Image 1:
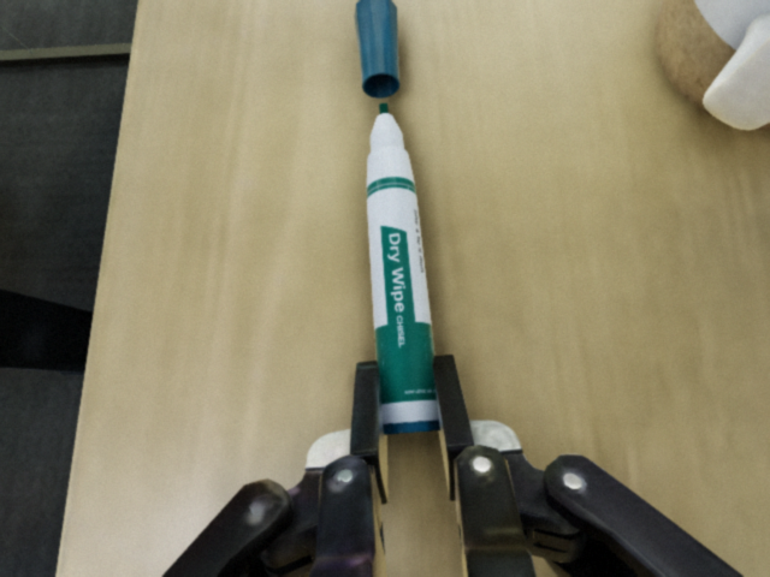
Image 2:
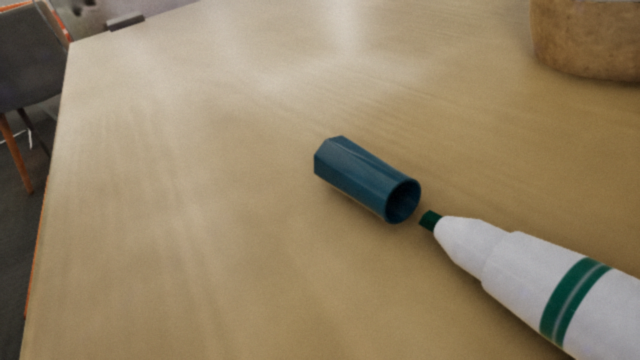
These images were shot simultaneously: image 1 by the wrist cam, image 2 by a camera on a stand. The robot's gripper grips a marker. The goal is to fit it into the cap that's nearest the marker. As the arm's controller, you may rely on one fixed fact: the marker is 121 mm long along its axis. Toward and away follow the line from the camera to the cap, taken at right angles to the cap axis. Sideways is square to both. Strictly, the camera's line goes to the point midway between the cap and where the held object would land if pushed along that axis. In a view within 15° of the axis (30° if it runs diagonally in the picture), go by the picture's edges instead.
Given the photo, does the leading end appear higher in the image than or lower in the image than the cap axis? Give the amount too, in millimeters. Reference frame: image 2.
lower, 1.0 mm

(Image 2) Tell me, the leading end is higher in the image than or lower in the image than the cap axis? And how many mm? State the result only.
lower, 1.0 mm

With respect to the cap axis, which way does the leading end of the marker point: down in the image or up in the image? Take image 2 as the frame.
down

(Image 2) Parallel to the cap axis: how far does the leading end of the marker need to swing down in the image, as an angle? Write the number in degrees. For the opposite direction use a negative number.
-2

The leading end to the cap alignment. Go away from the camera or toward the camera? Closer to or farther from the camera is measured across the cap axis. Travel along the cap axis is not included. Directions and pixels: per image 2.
toward

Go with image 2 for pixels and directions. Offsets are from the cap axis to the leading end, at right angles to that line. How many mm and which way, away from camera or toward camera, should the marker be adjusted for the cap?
1.9 mm toward the camera.

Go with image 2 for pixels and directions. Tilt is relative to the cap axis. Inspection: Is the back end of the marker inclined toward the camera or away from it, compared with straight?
The back end is inclined 2° toward the camera.

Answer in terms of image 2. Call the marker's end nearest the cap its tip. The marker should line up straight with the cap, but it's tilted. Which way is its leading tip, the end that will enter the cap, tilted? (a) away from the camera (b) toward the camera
a
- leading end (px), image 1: (383, 103)
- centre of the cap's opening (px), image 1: (381, 86)
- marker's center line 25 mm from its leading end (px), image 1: (388, 160)
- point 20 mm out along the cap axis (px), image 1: (384, 132)
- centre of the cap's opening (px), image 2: (402, 202)
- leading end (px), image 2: (420, 217)
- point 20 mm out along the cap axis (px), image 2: (461, 238)
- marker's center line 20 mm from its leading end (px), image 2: (485, 254)
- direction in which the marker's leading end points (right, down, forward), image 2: [-0.53, -0.35, 0.77]
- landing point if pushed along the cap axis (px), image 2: (404, 207)
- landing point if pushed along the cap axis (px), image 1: (382, 89)
